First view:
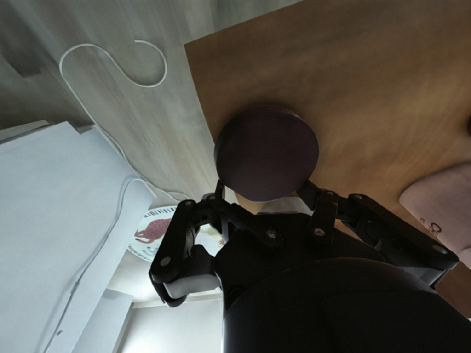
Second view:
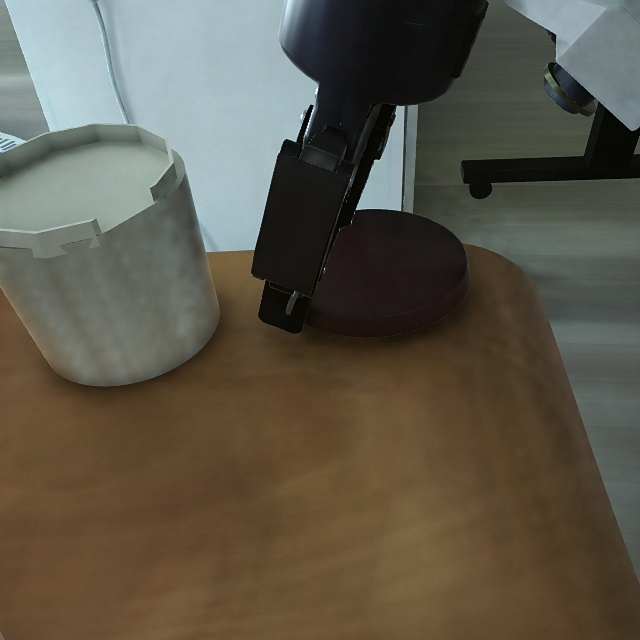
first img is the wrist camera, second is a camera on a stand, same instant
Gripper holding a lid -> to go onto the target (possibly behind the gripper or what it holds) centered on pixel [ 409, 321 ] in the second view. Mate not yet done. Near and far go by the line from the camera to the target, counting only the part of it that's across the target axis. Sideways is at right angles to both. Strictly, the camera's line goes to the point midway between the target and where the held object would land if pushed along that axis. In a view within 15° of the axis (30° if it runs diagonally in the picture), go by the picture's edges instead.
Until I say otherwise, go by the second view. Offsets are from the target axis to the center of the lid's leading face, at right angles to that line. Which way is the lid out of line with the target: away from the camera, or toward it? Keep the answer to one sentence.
It is out of line away from the camera.
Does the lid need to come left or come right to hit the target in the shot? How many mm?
Right, 19.8 mm
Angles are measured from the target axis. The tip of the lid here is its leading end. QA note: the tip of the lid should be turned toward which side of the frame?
Left
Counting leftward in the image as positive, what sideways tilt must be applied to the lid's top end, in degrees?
-2°
